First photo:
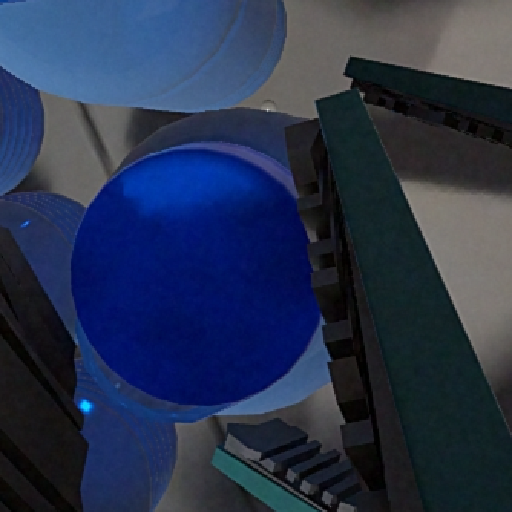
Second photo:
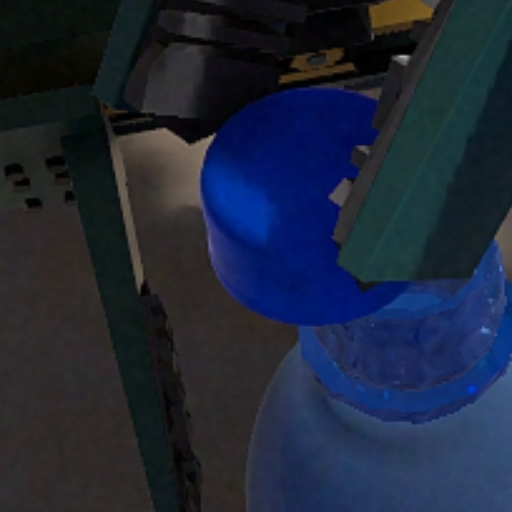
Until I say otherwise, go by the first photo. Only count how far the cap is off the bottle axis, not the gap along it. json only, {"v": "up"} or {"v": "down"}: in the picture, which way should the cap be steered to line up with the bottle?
{"v": "down"}

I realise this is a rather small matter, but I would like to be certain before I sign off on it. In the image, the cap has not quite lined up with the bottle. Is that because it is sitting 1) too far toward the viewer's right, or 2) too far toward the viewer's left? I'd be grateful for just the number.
1

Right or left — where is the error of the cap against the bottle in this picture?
Right

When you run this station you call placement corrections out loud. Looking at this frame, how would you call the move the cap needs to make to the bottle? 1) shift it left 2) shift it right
1
